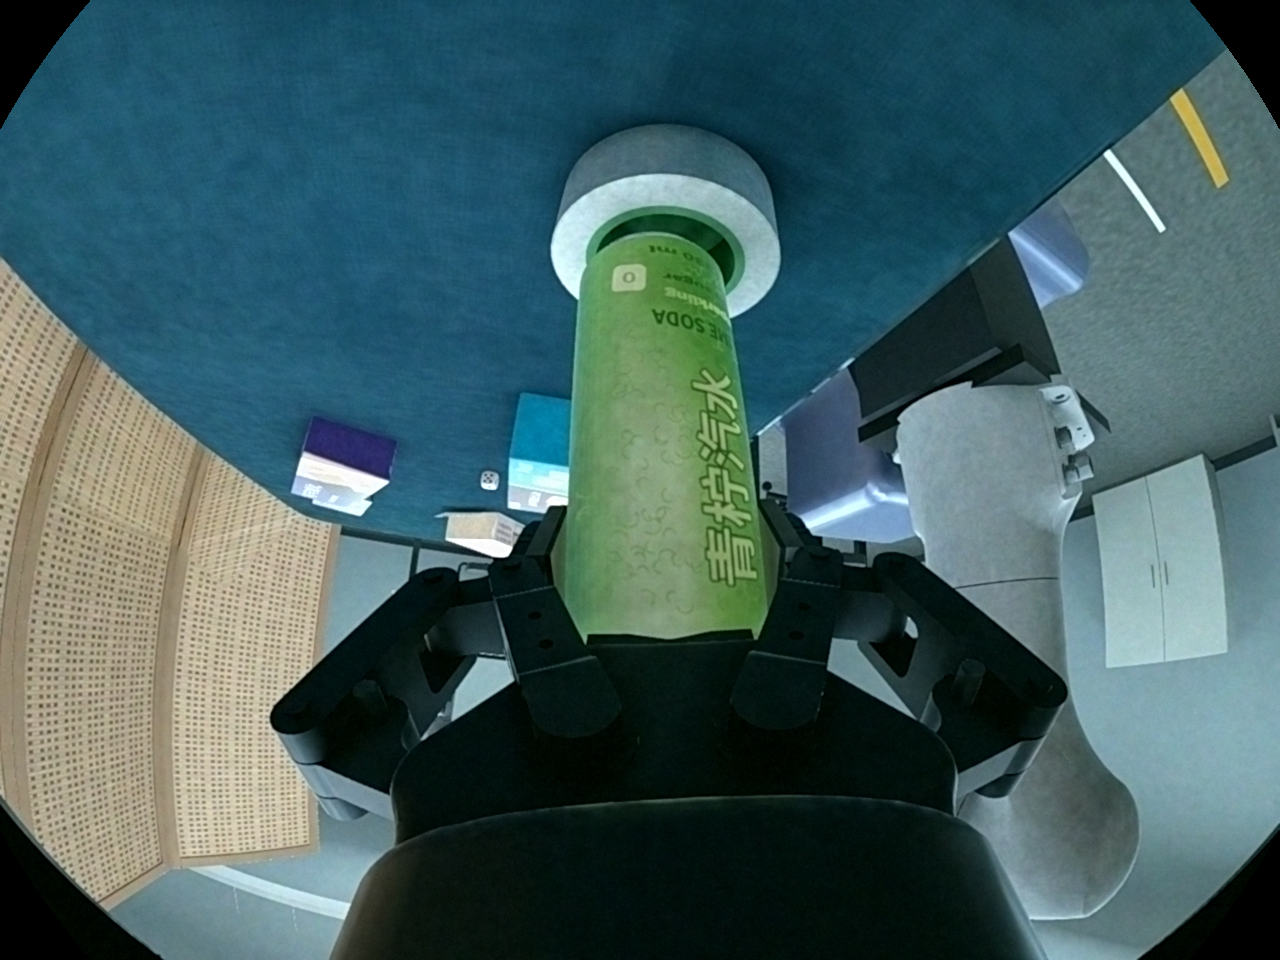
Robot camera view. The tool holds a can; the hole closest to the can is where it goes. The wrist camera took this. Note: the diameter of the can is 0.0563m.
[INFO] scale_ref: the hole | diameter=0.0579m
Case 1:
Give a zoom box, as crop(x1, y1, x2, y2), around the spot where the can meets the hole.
crop(280, 120, 880, 720)
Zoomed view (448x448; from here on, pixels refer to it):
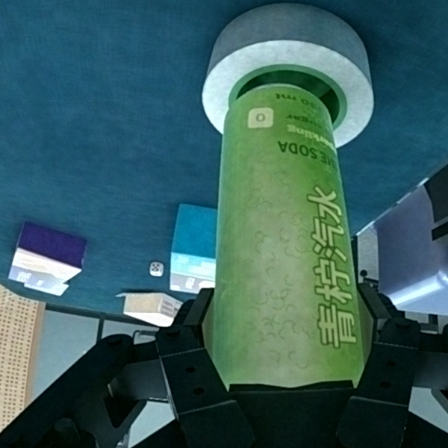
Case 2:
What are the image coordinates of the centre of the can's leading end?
[276, 118]
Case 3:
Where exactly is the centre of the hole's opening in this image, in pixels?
[287, 108]
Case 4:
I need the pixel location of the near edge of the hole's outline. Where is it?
[290, 70]
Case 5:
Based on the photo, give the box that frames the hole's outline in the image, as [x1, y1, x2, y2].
[235, 70, 339, 139]
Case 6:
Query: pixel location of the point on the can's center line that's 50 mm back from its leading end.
[280, 192]
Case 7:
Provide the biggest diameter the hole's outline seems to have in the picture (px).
104 px
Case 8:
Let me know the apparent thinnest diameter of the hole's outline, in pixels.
69 px
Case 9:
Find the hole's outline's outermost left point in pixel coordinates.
[235, 105]
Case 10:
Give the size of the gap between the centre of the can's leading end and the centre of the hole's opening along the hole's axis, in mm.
10 mm
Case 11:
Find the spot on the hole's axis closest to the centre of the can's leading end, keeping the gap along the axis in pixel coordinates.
[286, 121]
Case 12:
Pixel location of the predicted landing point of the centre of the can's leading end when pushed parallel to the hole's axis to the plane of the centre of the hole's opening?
[277, 105]
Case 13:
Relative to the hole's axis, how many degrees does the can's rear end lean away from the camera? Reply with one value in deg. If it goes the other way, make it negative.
-6
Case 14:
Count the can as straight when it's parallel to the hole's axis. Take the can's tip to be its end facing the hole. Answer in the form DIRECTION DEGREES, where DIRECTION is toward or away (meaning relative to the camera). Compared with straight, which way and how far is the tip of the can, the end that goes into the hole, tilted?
away 6
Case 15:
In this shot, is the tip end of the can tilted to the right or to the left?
It's tilted to the left.
